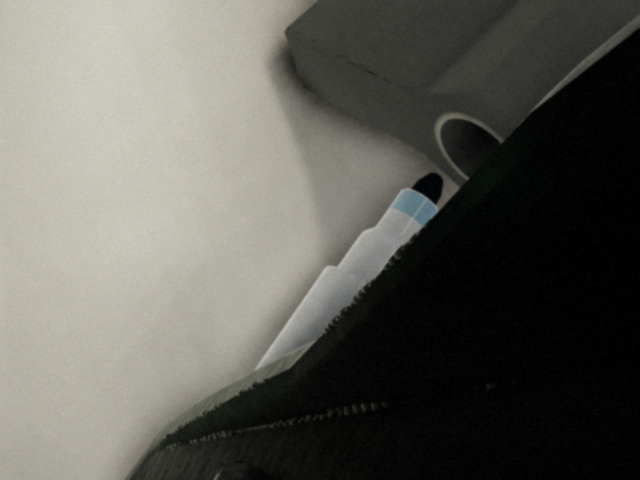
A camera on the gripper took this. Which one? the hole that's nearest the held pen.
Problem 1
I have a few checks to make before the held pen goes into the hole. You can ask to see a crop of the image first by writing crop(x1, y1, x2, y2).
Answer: crop(290, 0, 610, 320)
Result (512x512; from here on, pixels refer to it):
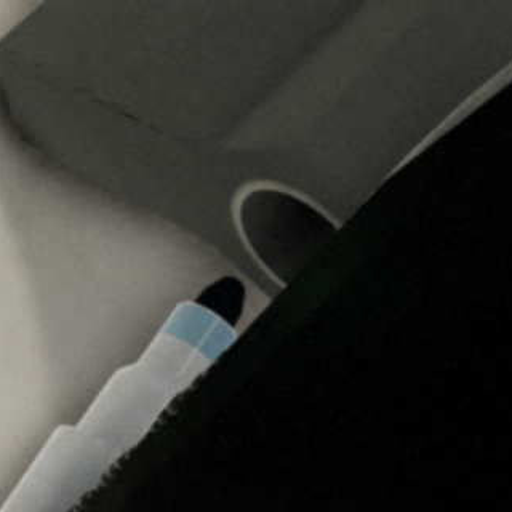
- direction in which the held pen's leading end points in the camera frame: [0.56, -0.80, 0.21]
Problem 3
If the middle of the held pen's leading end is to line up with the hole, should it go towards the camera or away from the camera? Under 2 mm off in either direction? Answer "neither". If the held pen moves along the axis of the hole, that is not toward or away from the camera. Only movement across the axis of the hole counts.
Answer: towards
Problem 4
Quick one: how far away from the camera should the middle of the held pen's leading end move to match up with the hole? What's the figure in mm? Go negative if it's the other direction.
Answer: -3.2
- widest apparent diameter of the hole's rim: 151 px
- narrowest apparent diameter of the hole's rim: 75 px
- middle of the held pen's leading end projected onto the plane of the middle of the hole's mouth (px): (267, 249)
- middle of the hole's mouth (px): (300, 249)
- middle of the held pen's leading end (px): (236, 281)
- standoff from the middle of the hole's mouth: 3.6 mm
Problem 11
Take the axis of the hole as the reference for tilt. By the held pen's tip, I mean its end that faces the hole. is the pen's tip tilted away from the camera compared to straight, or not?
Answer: no
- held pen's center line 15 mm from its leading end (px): (122, 449)
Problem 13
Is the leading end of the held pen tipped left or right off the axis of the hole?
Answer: left
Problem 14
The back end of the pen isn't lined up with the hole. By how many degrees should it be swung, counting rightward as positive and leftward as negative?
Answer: -9°
